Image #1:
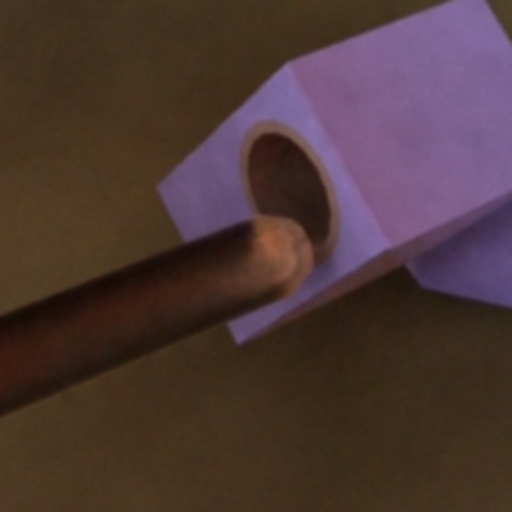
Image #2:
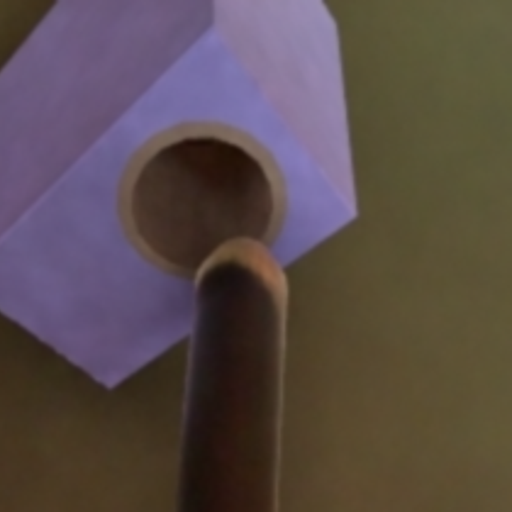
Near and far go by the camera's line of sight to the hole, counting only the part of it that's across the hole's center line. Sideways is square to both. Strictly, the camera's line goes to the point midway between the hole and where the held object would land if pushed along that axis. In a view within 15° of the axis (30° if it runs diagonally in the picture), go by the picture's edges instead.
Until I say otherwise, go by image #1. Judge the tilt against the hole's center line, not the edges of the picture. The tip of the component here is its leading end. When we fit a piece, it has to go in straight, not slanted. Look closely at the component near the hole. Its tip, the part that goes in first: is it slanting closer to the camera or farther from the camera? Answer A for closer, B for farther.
A

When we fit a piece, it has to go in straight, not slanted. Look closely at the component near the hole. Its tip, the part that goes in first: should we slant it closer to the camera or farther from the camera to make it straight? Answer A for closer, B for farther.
B

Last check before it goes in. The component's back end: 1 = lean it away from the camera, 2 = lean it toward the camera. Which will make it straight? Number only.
2

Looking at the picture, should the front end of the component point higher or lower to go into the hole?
higher

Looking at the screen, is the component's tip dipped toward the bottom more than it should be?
Yes

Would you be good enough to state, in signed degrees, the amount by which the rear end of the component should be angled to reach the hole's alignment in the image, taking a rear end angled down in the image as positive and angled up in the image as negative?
+2°

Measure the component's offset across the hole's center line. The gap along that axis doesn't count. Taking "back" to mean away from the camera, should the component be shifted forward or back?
back

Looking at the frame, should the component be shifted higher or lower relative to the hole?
Higher

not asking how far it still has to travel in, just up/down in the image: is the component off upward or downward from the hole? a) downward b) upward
a
